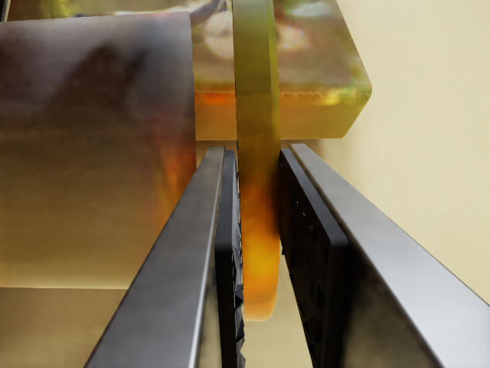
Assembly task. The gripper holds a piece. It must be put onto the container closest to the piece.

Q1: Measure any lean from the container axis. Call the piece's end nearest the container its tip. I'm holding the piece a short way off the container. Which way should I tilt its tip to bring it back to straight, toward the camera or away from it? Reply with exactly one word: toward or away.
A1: toward
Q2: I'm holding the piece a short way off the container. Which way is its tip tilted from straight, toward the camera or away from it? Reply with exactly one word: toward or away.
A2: away
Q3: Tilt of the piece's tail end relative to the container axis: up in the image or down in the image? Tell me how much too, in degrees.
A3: up, 1°
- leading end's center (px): [238, 164]
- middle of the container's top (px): [193, 165]
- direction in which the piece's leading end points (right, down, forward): [-1.00, 0.04, -0.02]
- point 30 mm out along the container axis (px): [252, 163]
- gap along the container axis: 18.6 mm
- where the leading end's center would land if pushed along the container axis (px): [194, 165]
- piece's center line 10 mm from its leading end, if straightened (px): [261, 163]
